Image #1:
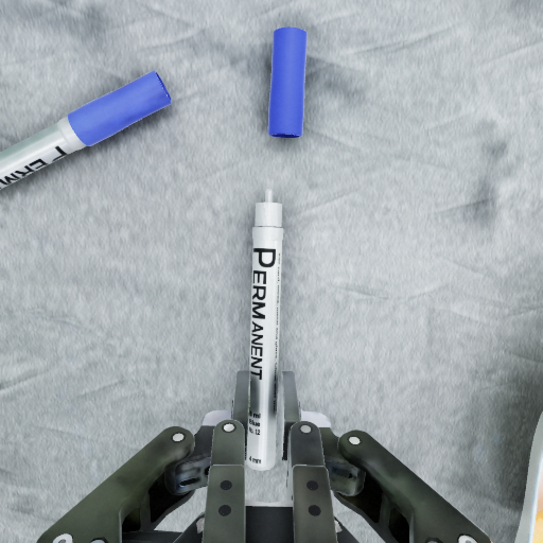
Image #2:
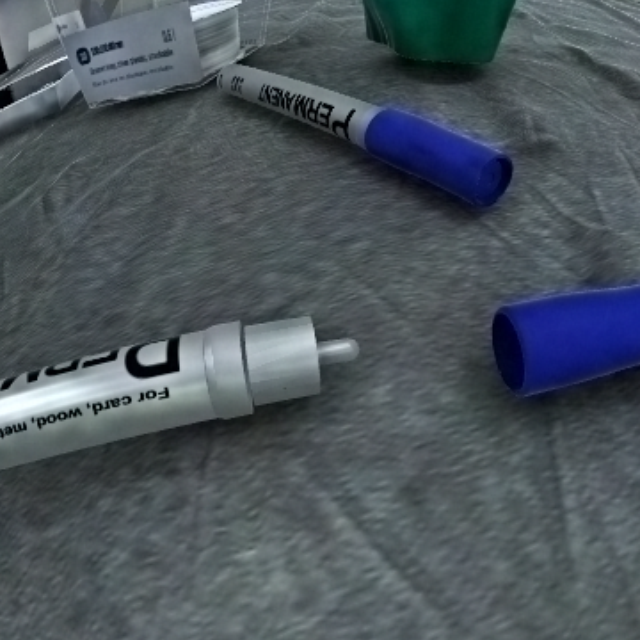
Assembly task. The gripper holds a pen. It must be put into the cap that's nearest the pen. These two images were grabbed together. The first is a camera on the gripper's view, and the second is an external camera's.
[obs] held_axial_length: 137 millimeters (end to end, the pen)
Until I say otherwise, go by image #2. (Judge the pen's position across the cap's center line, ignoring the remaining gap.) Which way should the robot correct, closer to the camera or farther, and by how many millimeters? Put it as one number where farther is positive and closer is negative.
-2.3 mm
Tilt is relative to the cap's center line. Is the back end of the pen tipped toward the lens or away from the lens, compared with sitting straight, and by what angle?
Toward the lens, 7°
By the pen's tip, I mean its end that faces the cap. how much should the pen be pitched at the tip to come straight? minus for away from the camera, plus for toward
+7°
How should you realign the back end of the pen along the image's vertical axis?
Tilt it down
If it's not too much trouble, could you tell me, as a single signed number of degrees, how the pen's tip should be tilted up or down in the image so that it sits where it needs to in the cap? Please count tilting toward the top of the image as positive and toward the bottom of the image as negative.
+5°
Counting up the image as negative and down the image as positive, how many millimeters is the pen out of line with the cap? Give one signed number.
-6.7 mm
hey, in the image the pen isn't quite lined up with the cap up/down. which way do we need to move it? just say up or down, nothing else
down
